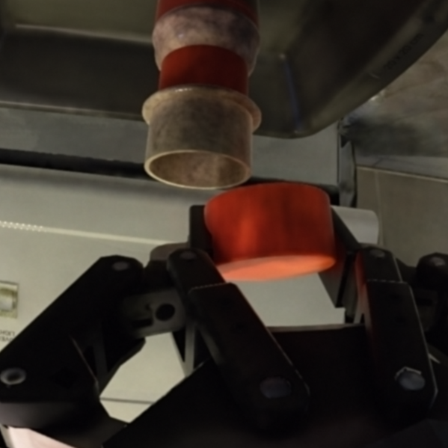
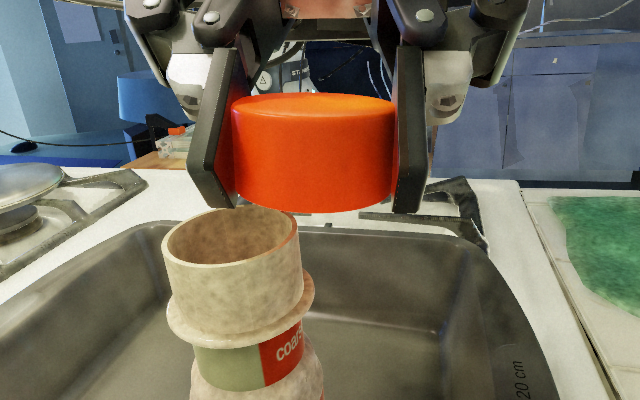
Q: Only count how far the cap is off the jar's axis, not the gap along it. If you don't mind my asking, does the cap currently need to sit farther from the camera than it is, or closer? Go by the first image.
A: farther

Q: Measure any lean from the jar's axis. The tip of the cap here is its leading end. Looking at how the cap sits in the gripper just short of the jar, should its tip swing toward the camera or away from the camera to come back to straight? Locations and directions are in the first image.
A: Its tip should swing 2° toward the camera.

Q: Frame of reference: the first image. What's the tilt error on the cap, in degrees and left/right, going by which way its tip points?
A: 5° left

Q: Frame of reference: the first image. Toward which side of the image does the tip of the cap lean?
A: Left

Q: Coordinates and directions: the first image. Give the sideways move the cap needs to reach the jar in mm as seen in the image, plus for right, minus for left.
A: -24.8 mm

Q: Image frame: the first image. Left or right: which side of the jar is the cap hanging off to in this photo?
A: right

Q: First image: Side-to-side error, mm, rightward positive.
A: 24.8 mm
